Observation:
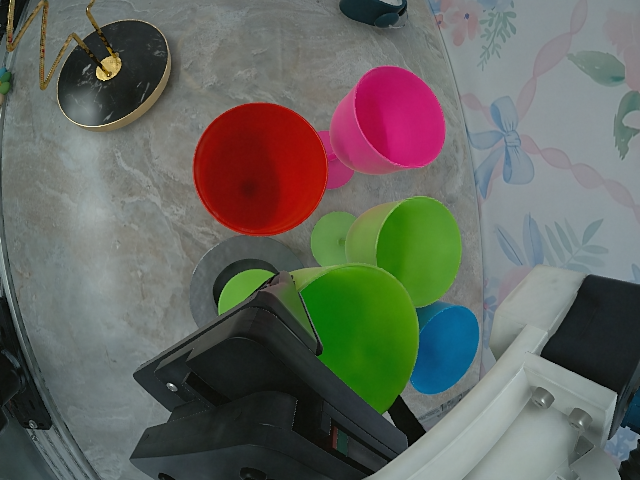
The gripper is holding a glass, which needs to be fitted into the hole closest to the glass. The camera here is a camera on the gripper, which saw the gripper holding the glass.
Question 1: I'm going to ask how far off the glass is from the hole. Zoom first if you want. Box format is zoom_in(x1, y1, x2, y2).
zoom_in(170, 200, 450, 480)
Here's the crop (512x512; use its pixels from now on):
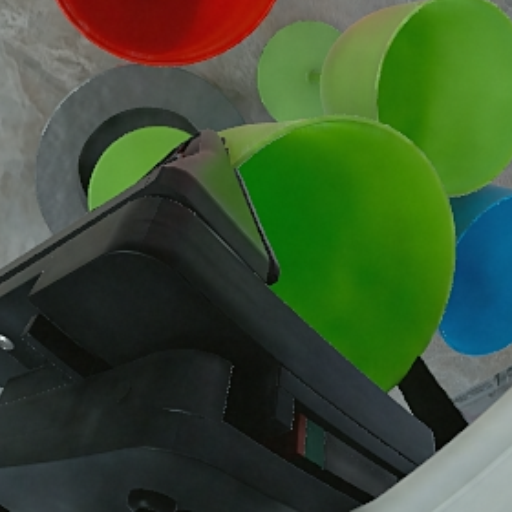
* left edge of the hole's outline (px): (76, 181)
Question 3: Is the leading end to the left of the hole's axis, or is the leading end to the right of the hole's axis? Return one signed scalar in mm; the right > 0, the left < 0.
3.5
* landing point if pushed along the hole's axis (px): (154, 187)
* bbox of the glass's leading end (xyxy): [88, 126, 224, 266]
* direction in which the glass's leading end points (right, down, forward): [-0.46, 0.09, 0.88]
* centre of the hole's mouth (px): (147, 178)
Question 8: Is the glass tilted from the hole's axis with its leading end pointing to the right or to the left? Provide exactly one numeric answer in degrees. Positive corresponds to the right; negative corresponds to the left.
-9
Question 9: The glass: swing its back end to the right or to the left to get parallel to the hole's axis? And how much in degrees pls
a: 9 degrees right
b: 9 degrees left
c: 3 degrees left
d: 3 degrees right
b
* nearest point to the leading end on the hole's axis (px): (151, 188)
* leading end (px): (158, 197)
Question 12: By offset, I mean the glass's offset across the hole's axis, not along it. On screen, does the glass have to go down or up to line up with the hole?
Up
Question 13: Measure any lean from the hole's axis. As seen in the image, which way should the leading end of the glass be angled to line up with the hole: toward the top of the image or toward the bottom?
top
